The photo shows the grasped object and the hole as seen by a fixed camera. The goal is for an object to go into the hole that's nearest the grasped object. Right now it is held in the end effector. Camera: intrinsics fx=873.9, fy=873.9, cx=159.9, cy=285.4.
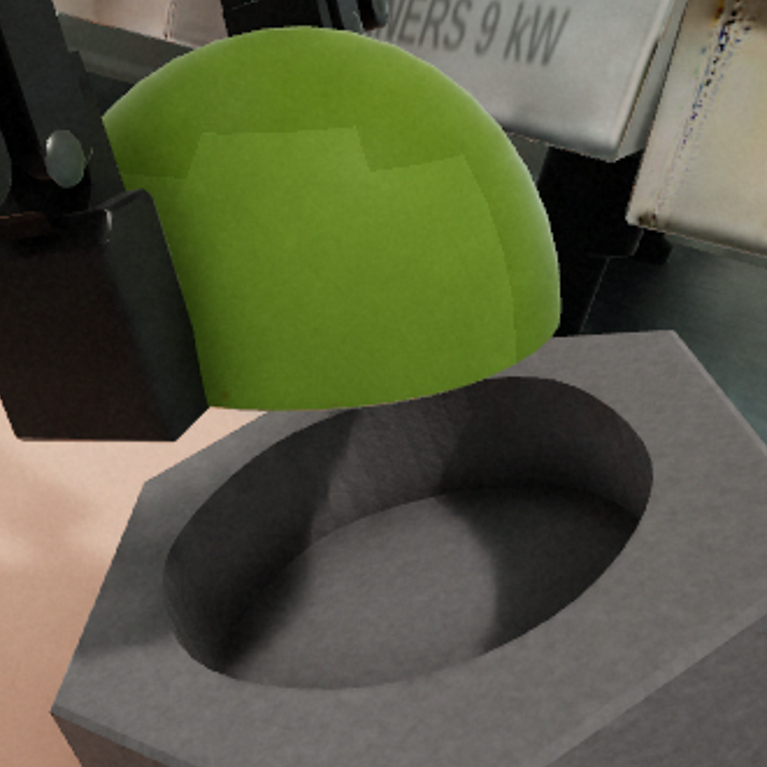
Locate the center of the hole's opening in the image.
[382, 503]
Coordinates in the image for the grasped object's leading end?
[284, 300]
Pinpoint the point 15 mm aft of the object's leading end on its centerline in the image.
[280, 168]
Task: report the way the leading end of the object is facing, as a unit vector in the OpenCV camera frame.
[0.07, 0.94, 0.33]
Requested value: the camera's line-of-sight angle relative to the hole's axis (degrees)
58
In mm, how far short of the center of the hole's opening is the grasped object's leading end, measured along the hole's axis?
27 mm
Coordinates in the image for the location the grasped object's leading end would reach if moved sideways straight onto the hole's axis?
[293, 302]
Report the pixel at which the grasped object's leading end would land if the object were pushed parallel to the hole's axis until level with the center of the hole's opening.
[371, 497]
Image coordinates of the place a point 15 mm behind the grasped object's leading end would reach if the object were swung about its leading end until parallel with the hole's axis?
[230, 178]
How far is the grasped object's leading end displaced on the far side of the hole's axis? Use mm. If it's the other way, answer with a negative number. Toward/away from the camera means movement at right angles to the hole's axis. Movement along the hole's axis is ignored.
+2
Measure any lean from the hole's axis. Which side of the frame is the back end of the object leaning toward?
Right
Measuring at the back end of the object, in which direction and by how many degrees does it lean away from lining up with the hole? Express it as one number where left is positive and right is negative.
-21°
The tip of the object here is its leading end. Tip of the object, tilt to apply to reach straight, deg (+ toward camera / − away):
4°
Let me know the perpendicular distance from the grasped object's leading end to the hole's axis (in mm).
2
